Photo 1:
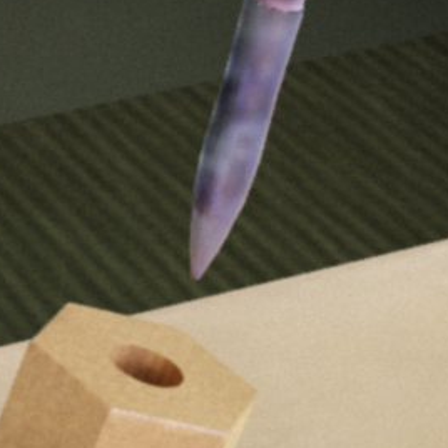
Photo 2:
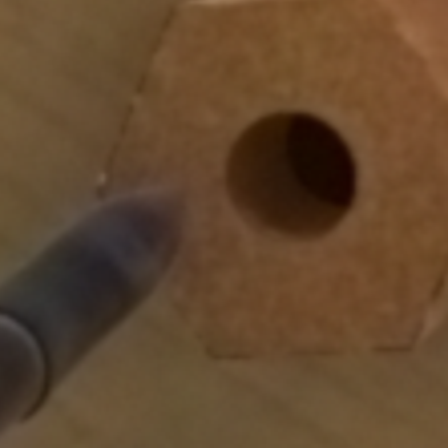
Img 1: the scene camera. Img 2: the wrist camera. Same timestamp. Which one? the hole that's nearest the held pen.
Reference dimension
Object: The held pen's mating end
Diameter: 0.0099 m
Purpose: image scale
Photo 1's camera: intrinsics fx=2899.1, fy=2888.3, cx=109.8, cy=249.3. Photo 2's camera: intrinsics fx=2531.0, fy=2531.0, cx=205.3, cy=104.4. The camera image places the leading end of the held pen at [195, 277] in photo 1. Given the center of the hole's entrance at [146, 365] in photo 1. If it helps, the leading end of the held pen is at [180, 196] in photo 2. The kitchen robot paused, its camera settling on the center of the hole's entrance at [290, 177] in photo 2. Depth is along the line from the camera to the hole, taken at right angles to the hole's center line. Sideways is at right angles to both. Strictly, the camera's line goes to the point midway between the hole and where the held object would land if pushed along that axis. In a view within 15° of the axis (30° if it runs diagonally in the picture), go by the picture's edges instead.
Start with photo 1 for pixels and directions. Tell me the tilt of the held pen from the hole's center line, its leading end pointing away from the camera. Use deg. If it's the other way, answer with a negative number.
0

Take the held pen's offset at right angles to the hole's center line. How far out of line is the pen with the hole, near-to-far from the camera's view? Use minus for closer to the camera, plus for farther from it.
+6.2 mm

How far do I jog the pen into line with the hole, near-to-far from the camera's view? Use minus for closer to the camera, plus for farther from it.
-6.2 mm

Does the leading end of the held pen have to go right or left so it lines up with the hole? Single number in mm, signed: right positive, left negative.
-1.9

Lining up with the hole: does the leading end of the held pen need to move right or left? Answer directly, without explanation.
Left

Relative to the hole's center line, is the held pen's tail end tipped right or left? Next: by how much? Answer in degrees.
Left, 6°

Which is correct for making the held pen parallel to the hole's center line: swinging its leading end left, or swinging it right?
Left
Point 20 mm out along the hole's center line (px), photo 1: [188, 264]
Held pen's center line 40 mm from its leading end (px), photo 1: [258, 60]
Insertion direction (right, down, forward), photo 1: [-0.34, 0.86, 0.38]
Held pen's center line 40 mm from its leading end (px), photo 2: [36, 325]
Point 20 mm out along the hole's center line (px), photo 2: [232, 211]
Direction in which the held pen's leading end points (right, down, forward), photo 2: [0.28, -0.23, 0.93]
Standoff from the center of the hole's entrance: 15.8 mm
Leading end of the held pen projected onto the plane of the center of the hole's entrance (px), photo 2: [228, 170]
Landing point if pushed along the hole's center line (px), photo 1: [162, 356]

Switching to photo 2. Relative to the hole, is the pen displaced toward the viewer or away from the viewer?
Away from the viewer

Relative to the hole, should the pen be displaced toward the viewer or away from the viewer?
Toward the viewer

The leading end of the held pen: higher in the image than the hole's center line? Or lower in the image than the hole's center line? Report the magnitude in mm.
Higher, 3.6 mm

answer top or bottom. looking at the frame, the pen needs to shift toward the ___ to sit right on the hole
bottom
